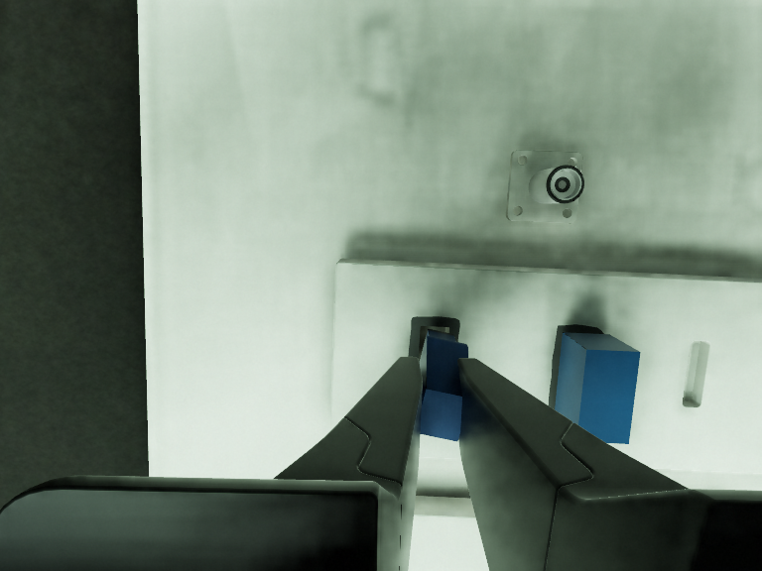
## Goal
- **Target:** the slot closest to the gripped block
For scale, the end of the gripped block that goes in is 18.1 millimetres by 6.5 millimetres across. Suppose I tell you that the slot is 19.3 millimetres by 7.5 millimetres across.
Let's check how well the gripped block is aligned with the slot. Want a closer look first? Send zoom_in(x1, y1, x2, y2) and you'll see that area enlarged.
zoom_in(360, 300, 510, 450)
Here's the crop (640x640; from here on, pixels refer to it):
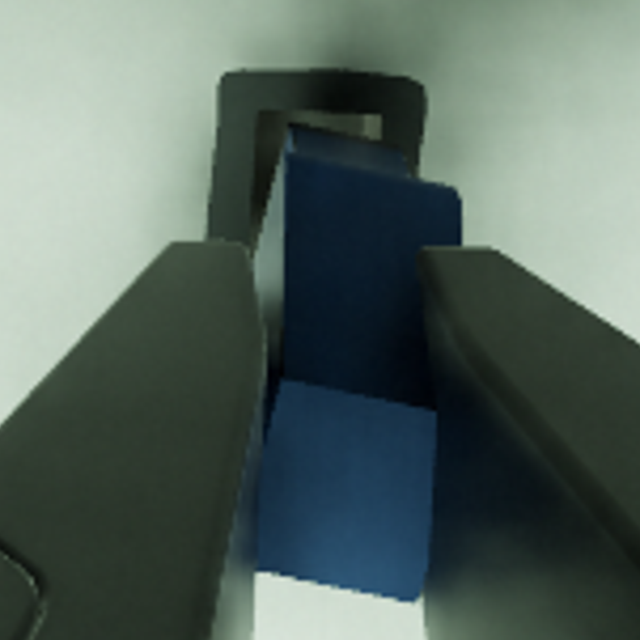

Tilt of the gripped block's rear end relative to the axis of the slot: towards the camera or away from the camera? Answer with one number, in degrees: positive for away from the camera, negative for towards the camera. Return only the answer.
4

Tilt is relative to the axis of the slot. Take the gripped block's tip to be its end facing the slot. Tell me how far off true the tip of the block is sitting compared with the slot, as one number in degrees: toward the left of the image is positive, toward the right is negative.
-2°

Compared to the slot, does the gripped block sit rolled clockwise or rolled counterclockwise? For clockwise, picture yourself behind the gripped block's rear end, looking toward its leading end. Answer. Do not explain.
clockwise

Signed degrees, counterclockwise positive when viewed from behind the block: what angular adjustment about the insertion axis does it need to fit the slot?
+9

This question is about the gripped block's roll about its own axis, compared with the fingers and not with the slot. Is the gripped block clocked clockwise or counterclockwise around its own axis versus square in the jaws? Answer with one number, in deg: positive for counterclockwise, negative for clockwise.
-12
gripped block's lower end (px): (306, 278)
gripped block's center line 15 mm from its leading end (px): (329, 391)
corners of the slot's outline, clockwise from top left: (255, 107), (385, 113), (362, 432), (235, 426)
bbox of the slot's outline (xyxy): [235, 107, 385, 432]
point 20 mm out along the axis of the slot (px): (347, 396)
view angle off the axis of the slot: 18°
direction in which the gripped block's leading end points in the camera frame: [0.02, -0.23, 0.97]
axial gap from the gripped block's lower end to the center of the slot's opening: 1 mm
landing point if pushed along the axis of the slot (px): (304, 272)
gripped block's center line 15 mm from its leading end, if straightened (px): (333, 369)
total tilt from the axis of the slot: 5°
